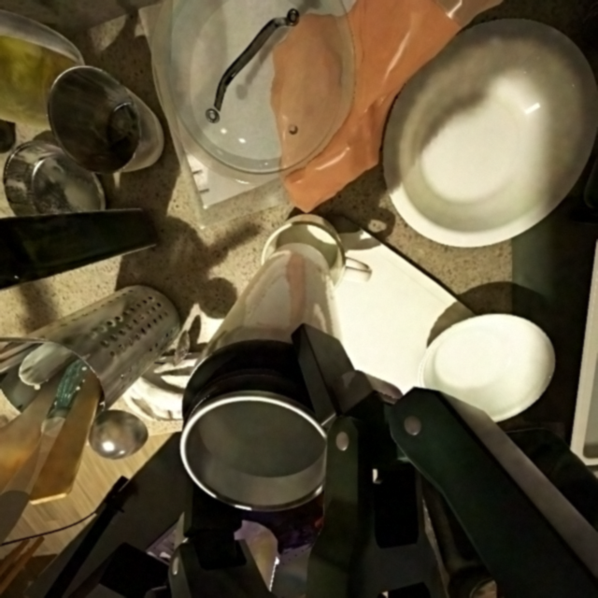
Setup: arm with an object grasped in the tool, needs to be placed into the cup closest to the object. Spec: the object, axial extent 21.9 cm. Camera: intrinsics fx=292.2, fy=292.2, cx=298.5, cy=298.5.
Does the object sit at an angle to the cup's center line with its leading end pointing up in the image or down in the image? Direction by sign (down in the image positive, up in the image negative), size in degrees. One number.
-1
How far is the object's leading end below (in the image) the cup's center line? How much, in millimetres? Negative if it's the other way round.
7
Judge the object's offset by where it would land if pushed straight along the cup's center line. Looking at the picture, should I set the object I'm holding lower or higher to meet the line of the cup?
higher
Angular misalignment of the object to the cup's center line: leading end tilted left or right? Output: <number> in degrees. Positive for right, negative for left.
-1
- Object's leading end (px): [296, 276]
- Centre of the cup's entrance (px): [303, 264]
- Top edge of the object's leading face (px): [296, 242]
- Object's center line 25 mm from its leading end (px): [294, 283]
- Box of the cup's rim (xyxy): [265, 224, 341, 300]
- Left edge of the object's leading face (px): [263, 275]
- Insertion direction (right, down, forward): [0.07, -0.34, 0.94]
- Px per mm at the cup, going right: 0.9
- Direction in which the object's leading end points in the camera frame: [0.05, -0.36, 0.93]
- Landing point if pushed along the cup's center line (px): [298, 270]
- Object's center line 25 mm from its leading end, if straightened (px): [294, 283]
